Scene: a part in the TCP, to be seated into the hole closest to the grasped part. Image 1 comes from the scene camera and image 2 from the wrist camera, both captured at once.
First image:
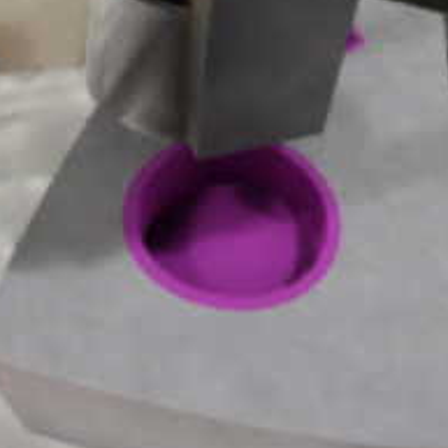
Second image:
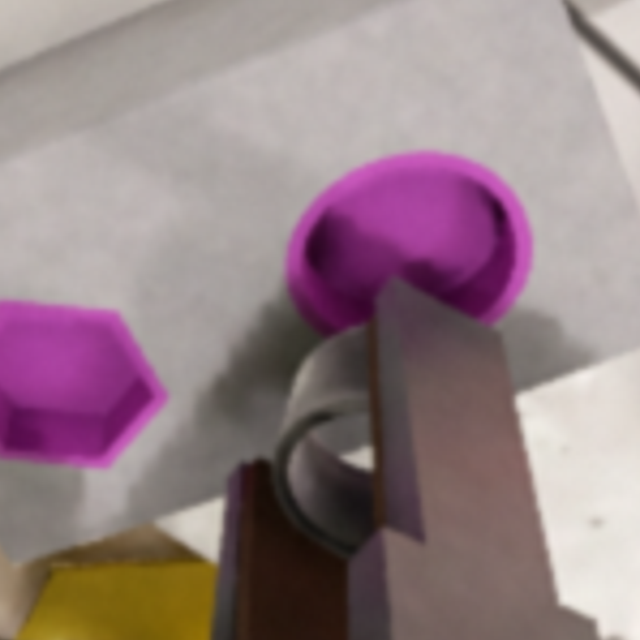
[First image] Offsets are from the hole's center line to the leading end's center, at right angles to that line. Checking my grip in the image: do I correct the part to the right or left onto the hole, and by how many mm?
Right, 10 mm
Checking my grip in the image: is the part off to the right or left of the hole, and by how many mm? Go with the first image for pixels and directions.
Left, 10 mm
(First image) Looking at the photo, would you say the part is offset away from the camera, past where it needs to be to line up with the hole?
Yes
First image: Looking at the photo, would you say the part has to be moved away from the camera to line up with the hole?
No
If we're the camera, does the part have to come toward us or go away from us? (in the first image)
toward us
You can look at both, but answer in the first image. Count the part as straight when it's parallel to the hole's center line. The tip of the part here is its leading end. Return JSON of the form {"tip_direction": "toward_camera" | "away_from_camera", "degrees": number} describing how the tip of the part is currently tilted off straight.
{"tip_direction": "toward_camera", "degrees": 8}
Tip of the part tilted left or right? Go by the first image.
Left
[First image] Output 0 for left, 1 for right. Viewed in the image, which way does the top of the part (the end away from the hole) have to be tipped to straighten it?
0
